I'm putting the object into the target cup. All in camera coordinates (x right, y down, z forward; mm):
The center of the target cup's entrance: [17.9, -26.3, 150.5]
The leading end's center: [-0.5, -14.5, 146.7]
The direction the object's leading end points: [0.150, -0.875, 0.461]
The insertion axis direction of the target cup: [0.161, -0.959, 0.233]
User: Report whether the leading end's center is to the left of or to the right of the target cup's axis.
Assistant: left

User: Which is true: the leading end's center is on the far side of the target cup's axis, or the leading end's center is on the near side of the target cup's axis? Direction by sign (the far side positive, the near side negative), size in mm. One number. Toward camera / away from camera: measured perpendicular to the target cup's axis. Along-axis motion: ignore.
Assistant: -0.9

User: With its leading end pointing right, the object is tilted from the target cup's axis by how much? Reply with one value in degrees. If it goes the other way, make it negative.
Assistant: -0.3

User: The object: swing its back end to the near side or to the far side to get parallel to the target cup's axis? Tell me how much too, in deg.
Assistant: far side, 14.0 degrees
